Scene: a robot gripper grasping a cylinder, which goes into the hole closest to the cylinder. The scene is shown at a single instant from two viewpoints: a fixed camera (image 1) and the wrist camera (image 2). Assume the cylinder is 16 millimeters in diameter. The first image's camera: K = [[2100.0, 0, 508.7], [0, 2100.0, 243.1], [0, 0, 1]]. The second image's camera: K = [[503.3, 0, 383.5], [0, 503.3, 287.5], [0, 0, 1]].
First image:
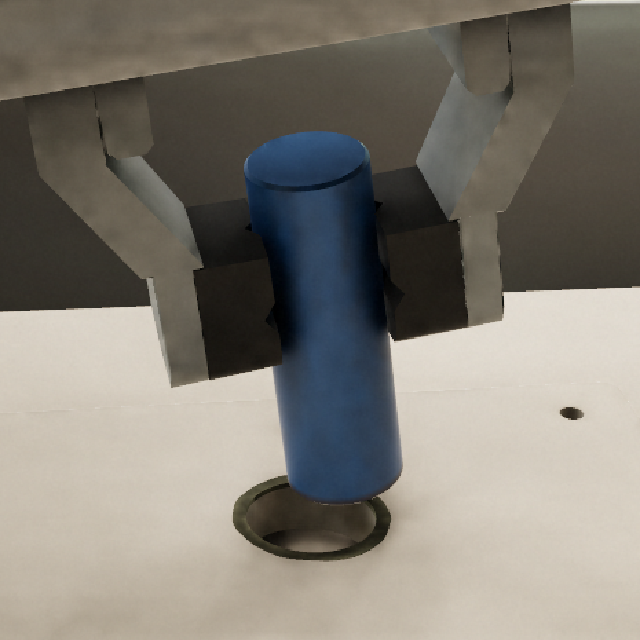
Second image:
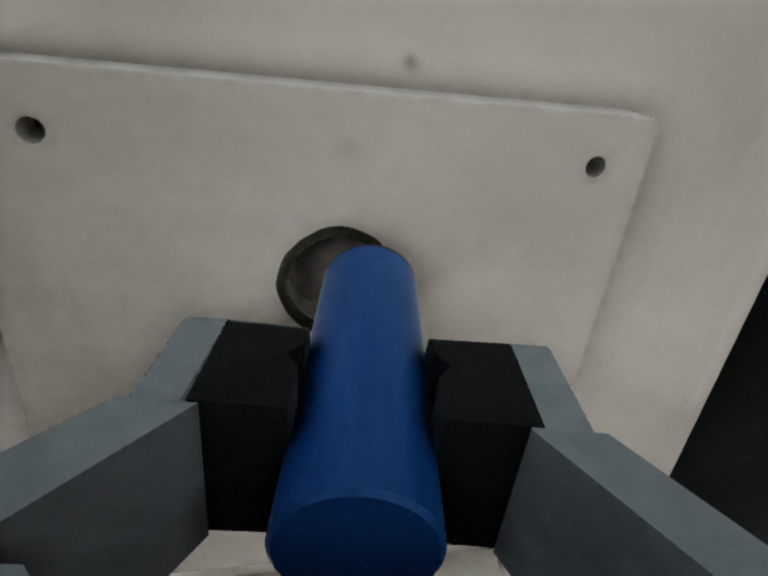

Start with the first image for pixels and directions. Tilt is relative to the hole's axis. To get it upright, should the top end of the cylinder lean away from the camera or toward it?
away
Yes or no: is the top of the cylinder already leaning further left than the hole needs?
yes
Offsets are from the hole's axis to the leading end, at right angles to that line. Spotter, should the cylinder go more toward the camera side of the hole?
Yes
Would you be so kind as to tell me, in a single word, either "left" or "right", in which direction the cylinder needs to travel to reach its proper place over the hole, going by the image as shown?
left
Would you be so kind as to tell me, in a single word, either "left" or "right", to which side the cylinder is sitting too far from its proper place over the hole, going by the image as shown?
right
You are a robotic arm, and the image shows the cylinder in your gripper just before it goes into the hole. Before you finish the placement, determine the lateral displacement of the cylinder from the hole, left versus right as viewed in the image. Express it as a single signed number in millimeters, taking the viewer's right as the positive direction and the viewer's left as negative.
+4 mm
